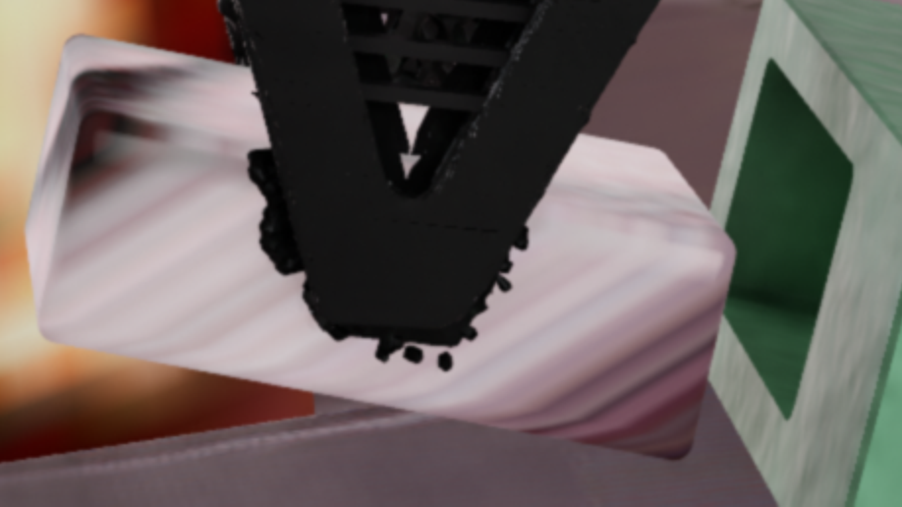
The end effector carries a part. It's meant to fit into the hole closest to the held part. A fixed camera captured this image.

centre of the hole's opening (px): [778, 232]
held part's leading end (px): [680, 301]
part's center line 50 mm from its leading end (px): [219, 211]
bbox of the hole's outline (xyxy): [708, 53, 856, 425]
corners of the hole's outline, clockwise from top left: [769, 53], [856, 168], [789, 425], [708, 289]
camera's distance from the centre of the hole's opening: 61.3 cm
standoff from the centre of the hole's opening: 9.6 mm
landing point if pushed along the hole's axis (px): [766, 320]
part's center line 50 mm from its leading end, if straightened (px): [222, 204]

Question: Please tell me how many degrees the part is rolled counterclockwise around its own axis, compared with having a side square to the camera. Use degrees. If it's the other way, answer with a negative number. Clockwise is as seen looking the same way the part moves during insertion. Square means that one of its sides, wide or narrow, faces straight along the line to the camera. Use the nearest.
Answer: -9.7

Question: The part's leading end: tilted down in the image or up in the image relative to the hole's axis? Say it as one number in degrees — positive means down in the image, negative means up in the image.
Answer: -0.9

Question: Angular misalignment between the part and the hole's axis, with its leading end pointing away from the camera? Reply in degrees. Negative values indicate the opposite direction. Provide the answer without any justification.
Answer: -0.8

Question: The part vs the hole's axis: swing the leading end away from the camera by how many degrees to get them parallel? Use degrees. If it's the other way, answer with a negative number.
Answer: +0.8
